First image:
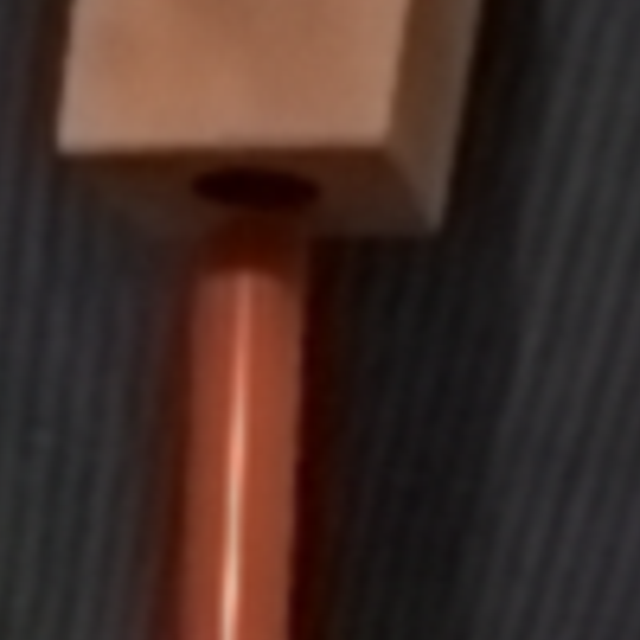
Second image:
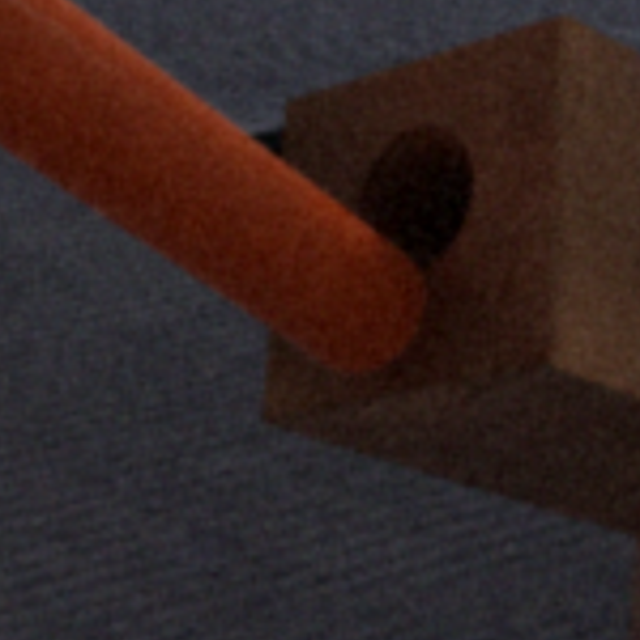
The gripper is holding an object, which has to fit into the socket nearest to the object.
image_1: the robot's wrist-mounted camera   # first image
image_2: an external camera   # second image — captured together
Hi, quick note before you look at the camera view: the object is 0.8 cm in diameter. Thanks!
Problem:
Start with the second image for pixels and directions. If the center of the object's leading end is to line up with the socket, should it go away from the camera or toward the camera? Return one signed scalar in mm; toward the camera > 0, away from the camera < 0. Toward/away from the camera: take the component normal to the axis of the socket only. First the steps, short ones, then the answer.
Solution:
The second image: leading end at (369, 312), socket at (413, 199)
The first image: leading end at (252, 237), socket at (255, 189)
Let g be the gap along the axis, d the offset away from the second image's camera, and s the offset downward in the second image
s ≈ 7.2 mm
In the second image it looks -0.1 mm out along the axis: 0.73 g + 0.68 d - 0.02 s = -0.1
In the first image it looks 0.3 mm across the axis (right is positive): -0.99 d - 0.15 s = 0.3
Solving: g = 1.4 mm, d = -1.4 mm
Answer: -1.4
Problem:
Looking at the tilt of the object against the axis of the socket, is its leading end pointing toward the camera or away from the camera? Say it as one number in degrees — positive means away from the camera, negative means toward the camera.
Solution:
+5
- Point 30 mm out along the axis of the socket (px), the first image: (189, 634)
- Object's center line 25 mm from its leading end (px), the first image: (235, 582)
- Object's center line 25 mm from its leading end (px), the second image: (99, 120)
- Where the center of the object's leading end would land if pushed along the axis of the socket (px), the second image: (384, 317)
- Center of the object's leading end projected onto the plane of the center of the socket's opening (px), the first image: (255, 217)
